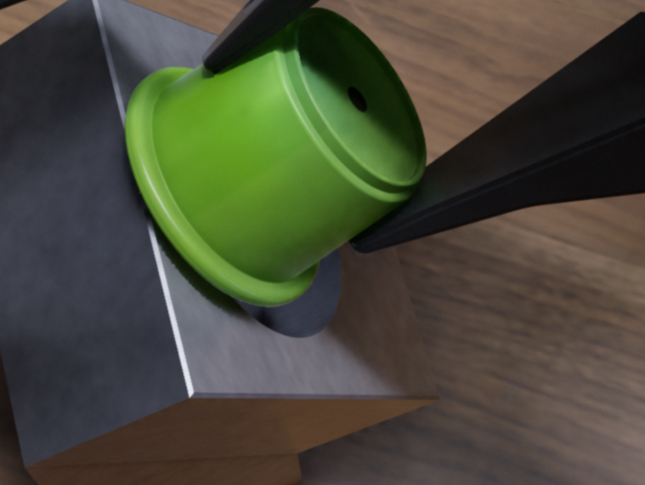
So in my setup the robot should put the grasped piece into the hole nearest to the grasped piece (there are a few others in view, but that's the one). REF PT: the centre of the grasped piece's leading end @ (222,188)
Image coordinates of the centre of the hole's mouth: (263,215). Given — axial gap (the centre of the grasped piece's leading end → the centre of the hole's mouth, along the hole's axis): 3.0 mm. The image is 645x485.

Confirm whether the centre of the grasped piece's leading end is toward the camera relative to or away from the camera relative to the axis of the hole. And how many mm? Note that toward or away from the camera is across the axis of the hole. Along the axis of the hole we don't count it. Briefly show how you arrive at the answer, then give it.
Leading end at (222,188), hole at (263,215)
Gap along the axis ≈ 3.0 mm
Pushed straight in, it lands at (211,194)
Its miss has a component of 37.3 px toward the camera
Scale that way ≈ 2.62 px/mm
Offset = 37.3 / 2.62 = 14.2 mm
Answer: 14.2 mm toward
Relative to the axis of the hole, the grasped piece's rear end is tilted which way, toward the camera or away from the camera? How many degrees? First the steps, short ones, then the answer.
Leading end at (222,188)
30 mm back along its center line: (340,110)
If it were straight, that would be at (349,122)
The difference has a component of 1.0 px toward the camera
At about 2.39 px/mm, that's 1.0 / 2.39 = 0.4 mm
Its rear end leans asin(0.4 / 30) = 1° that way, so its leading end points away from the camera
Answer: 1° toward
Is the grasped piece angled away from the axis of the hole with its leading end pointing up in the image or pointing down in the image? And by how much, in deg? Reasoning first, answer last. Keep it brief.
Leading end at (222,188)
30 mm back along its center line: (340,110)
If it were straight, that would be at (349,122)
The difference has a component of 14.9 px up in the image
At about 5.59 px/mm, that's 14.9 / 5.59 = 2.7 mm
Its rear end leans asin(2.7 / 30) = 5° that way, so its leading end points down in the image
Answer: 5° down
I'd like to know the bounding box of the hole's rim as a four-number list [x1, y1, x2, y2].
[175, 96, 340, 337]
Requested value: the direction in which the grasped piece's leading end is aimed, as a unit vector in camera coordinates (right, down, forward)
[-0.74, 0.43, 0.51]
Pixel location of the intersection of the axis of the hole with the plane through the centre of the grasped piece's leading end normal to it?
(275,209)
